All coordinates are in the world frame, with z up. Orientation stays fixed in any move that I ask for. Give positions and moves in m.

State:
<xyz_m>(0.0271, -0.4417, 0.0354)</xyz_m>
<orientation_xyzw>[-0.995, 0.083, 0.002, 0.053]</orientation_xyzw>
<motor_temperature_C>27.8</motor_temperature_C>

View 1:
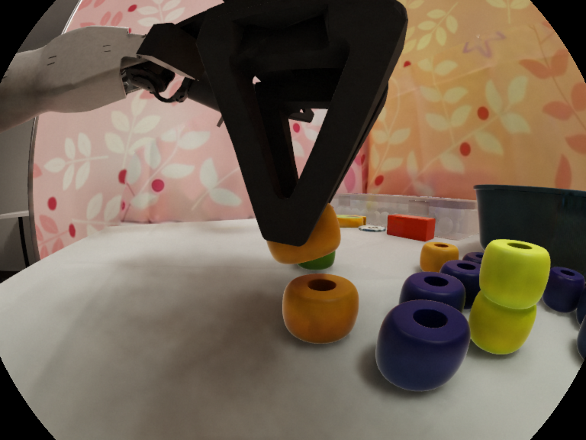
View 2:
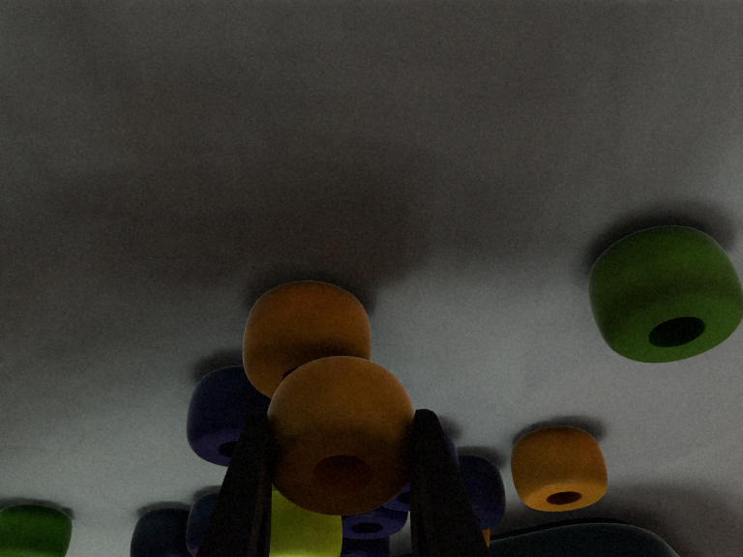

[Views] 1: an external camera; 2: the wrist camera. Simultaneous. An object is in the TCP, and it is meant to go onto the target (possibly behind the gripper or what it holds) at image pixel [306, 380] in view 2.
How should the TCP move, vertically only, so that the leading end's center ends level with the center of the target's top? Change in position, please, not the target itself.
(0.0000, 0.0000, -0.0086)
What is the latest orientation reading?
[-0.995, 0.083, 0.002, 0.053]
